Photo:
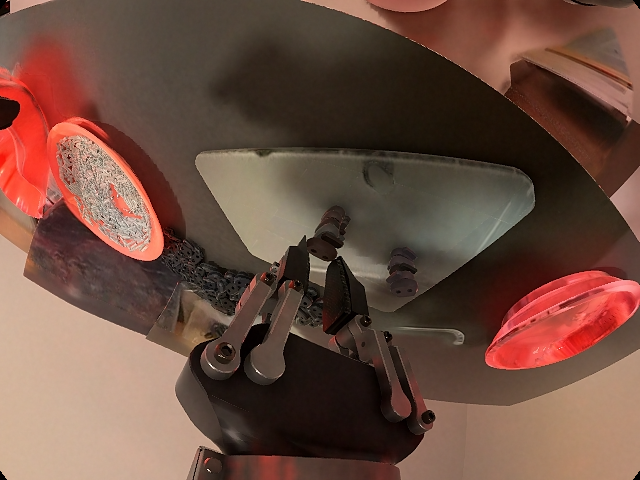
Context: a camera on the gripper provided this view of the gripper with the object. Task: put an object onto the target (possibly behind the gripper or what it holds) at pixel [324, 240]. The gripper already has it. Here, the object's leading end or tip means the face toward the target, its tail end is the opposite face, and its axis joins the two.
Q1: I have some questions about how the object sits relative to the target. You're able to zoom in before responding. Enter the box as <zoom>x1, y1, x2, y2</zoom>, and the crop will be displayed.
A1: <zoom>290, 190, 390, 290</zoom>
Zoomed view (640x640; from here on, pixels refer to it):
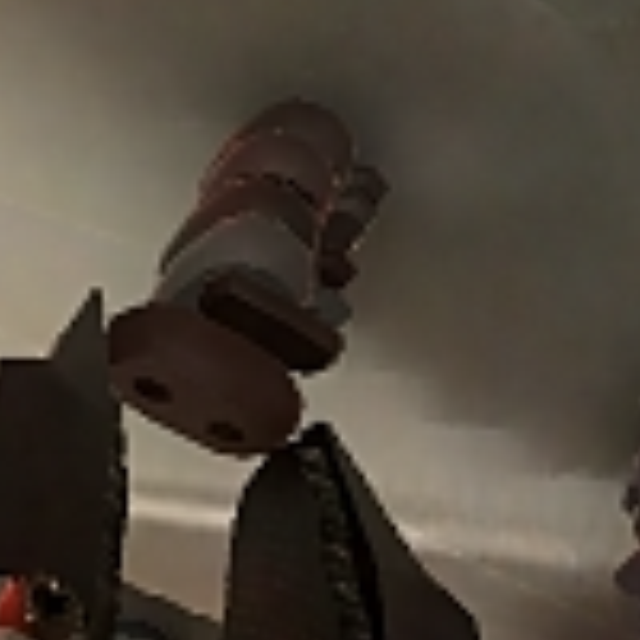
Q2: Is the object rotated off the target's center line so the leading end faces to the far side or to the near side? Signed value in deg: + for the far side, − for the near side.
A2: -12
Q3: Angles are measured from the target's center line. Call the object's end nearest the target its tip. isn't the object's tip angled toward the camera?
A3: yes
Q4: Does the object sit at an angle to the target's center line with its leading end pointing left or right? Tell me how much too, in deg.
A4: right, 5 deg
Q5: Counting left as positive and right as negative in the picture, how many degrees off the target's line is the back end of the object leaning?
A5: 5°
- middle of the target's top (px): (223, 320)
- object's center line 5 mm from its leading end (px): (195, 393)
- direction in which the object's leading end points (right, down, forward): [0.31, -0.81, 0.49]
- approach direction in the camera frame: [0.20, -0.71, 0.67]
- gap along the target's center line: 7.0 mm
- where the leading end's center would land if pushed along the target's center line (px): (223, 304)
